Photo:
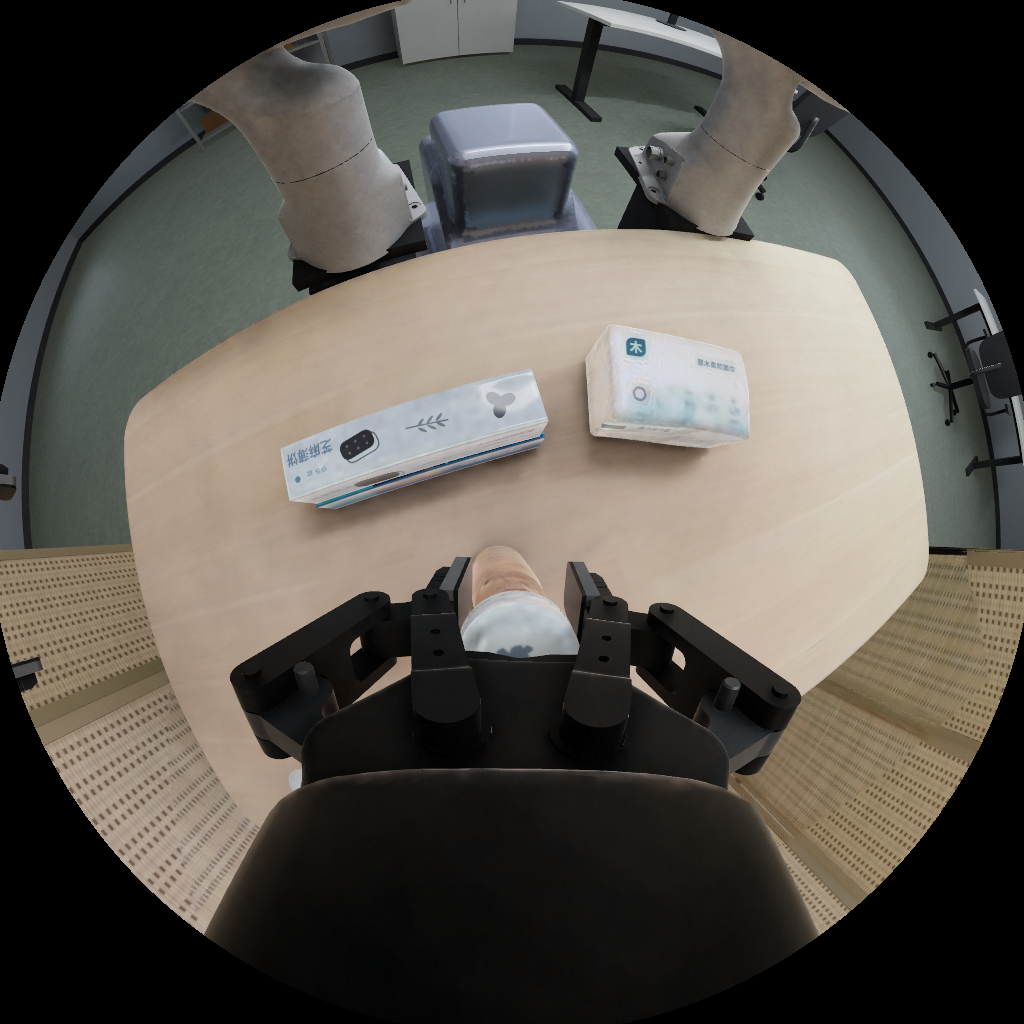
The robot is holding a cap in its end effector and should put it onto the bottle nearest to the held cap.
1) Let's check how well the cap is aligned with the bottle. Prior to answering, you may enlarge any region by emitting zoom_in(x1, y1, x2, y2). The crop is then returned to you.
zoom_in(390, 500, 650, 760)
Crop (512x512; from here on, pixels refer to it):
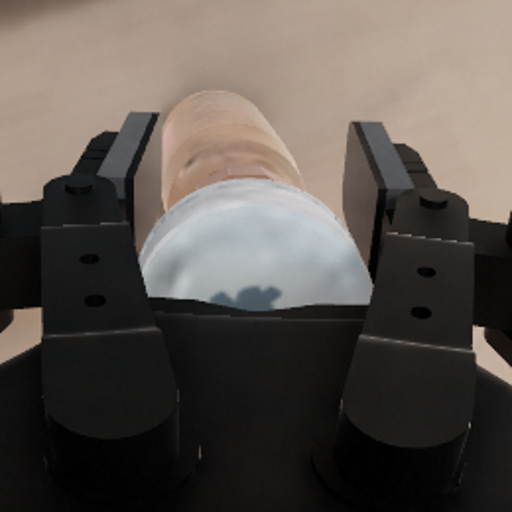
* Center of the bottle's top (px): (246, 236)
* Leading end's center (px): (249, 287)
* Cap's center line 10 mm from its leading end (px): (250, 306)
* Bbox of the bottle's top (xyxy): [182, 174, 310, 295]
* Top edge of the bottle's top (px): (246, 172)
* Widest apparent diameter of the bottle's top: 129 px
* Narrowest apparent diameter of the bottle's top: 121 px
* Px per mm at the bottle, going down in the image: 3.5
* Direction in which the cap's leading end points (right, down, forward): [-0.01, 0.05, 1.00]
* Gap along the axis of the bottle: 64.3 mm
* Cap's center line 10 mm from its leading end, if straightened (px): (253, 307)
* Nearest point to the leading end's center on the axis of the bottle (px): (269, 328)
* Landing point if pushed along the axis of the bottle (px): (232, 206)
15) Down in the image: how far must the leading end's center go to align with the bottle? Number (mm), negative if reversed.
8.3
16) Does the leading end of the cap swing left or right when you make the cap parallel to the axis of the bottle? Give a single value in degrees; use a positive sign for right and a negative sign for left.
-3
